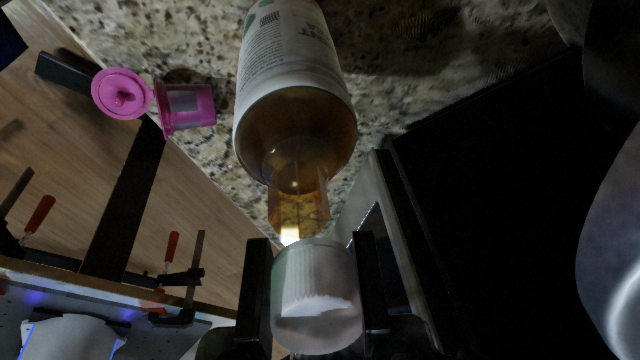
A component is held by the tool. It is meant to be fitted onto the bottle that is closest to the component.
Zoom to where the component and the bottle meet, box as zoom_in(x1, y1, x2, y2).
zoom_in(200, 130, 430, 360)
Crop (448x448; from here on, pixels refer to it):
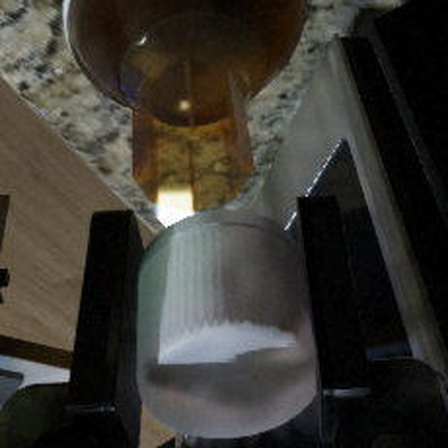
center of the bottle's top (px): [194, 174]
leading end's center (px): [220, 269]
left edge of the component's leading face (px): [137, 278]
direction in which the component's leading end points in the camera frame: [-0.10, -0.57, 0.82]
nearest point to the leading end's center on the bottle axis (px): [203, 273]
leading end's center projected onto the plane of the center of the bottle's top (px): [209, 170]
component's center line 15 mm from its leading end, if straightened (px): [228, 344]
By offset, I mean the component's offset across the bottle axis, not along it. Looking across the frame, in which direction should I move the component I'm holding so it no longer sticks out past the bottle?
To the left.
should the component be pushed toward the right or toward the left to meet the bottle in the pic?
toward the left
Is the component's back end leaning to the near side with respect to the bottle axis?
yes
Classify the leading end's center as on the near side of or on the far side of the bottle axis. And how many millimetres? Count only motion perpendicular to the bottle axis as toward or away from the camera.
0.8 mm to the near side
